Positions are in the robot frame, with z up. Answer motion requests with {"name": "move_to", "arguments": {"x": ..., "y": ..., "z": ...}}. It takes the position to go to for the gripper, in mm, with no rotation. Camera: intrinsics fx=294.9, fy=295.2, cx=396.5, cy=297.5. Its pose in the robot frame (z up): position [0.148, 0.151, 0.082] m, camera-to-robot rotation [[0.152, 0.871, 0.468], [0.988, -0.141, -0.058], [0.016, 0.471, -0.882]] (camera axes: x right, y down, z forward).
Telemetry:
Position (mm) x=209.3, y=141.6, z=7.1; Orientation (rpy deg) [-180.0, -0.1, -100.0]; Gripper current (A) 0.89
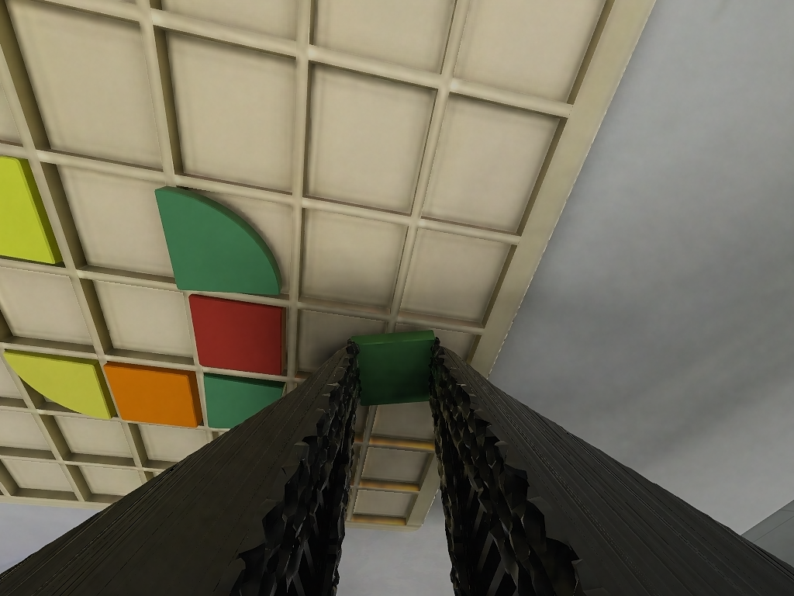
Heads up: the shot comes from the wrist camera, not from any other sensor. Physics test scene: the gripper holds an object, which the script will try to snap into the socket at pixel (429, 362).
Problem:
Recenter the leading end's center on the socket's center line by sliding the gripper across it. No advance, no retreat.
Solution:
{"name": "move_to", "arguments": {"x": 210.8, "y": 152.7, "z": 7.1}}

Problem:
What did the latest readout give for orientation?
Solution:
[-180.0, -0.1, -100.0]
